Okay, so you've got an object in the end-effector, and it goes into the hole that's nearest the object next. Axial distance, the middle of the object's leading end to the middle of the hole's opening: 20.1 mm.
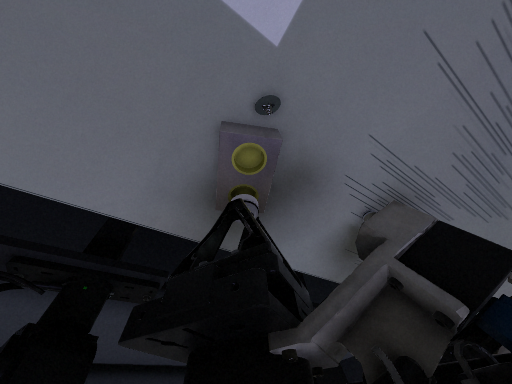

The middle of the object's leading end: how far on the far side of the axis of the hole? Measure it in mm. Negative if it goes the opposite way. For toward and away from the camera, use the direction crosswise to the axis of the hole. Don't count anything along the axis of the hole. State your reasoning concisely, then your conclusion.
Leading end at (244, 204), hole at (243, 196)
Gap along the axis ≈ 20.1 mm
Pushed straight in, it lands at (243, 192)
Its miss has a component of 4.8 px closer to the camera
Scale that way ≈ 0.75 px/mm
Offset = 4.8 / 0.75 = 6.4 mm
So: -6.4

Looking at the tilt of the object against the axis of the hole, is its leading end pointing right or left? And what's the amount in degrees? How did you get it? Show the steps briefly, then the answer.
Leading end at (244, 204)
10 mm back along its center line: (244, 212)
If it were straight, that would be at (244, 211)
The difference has a component of 0.3 px left
At about 1.1 px/mm, that's 0.3 / 1.1 = 0.3 mm
Its back end leans asin(0.3 / 10) = 2° that way, so its leading end points right
So: 2 deg right
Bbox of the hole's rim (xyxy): [230, 186, 256, 206]
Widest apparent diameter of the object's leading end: 28 px
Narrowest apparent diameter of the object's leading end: 21 px
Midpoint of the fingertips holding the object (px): (244, 212)
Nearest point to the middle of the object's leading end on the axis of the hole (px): (244, 209)
